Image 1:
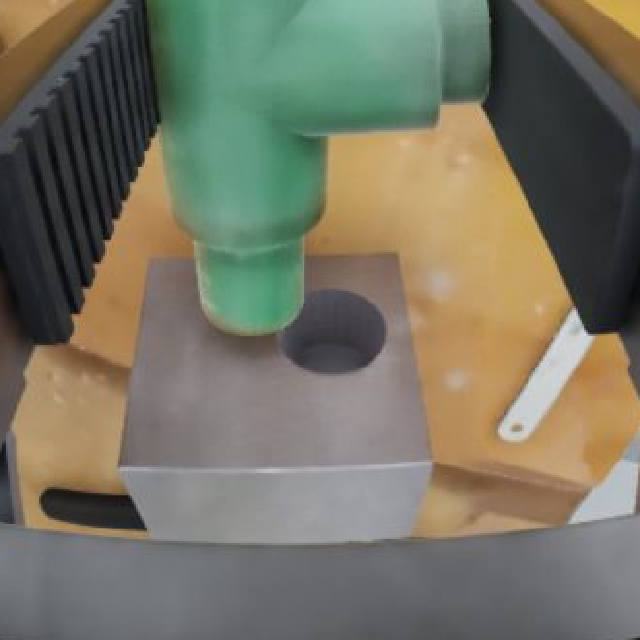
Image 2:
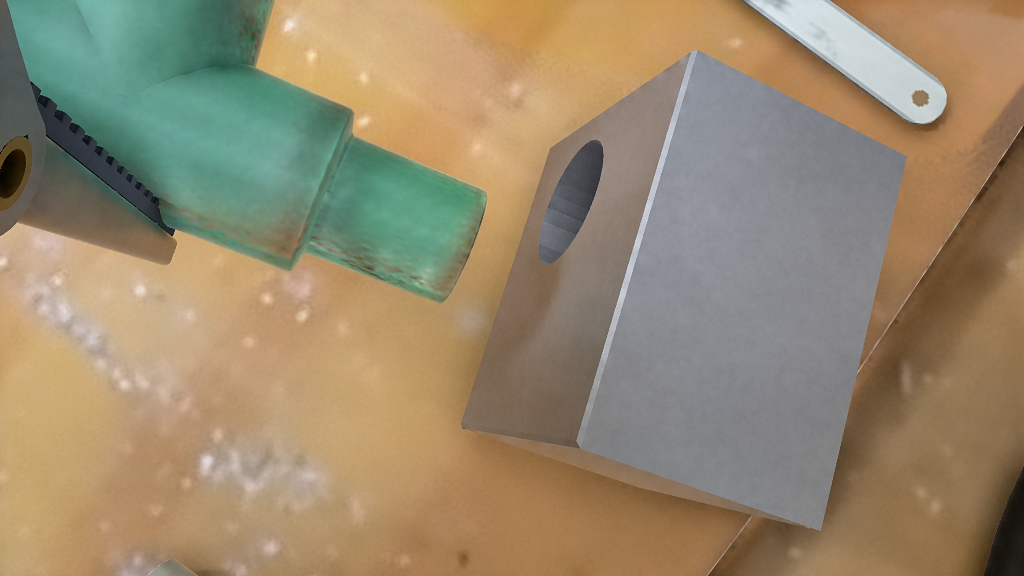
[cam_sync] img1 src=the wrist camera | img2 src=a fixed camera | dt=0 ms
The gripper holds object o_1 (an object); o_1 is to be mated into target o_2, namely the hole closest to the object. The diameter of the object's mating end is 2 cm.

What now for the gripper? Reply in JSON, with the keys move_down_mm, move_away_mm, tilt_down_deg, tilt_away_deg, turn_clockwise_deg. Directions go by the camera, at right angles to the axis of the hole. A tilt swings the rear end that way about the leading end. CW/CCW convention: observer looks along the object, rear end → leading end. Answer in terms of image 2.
{"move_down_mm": -14.0, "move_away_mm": 8.7, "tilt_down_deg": -1, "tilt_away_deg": -4, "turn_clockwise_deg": 0}
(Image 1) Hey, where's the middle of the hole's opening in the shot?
(331, 330)
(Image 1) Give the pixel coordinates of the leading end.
(252, 298)
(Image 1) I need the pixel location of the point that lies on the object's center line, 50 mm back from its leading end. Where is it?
(238, 64)
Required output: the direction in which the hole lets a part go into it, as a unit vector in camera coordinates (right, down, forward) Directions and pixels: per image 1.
[-0.01, 0.79, 0.61]
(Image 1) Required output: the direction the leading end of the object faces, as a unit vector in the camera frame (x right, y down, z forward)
[-0.01, 0.83, 0.56]
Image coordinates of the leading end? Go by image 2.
(464, 248)
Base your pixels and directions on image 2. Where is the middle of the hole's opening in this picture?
(569, 202)
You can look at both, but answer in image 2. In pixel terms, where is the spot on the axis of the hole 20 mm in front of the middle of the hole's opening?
(466, 157)
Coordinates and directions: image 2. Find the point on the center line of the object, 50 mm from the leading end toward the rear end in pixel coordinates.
(158, 128)
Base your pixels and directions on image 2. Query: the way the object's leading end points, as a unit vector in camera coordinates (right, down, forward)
[0.91, 0.35, 0.21]
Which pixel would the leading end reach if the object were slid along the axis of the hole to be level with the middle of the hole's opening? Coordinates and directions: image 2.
(552, 283)
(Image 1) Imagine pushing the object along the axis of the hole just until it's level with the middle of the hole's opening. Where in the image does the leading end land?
(257, 348)
